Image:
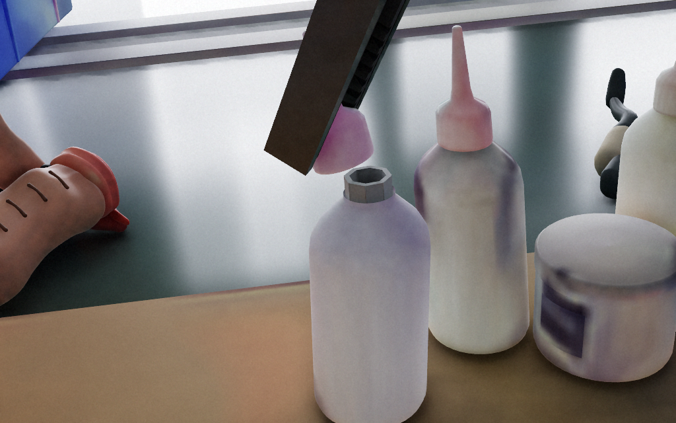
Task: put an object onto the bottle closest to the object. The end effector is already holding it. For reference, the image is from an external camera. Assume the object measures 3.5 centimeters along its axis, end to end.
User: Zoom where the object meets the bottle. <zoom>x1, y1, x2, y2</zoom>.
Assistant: <zoom>160, 0, 460, 300</zoom>
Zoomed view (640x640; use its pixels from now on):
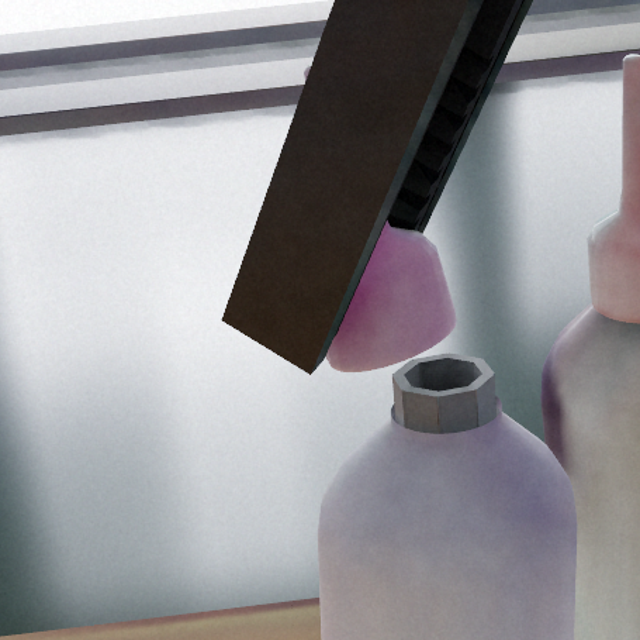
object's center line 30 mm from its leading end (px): (323, 107)
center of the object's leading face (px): (393, 346)
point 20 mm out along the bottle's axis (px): (431, 221)

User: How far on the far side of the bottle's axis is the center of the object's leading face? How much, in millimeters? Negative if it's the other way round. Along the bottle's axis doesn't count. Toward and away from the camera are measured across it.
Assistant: -1.5

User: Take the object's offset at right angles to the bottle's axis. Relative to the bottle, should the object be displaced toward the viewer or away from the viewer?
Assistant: Away from the viewer
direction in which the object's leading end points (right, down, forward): [0.28, 0.90, 0.33]

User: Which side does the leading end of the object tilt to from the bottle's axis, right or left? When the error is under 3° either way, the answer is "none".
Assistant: right

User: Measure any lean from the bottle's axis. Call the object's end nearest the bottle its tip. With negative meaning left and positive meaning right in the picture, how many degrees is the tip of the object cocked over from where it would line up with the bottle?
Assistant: 11°
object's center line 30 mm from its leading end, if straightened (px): (372, 105)

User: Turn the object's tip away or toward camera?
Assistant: away
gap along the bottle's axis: 4.9 mm
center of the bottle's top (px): (442, 373)
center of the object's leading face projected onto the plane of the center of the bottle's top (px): (396, 382)
